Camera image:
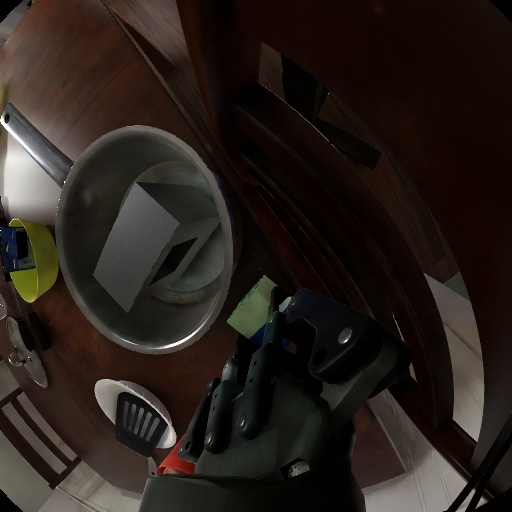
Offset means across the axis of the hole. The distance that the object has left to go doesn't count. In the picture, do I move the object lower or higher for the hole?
Move it lower in the picture.
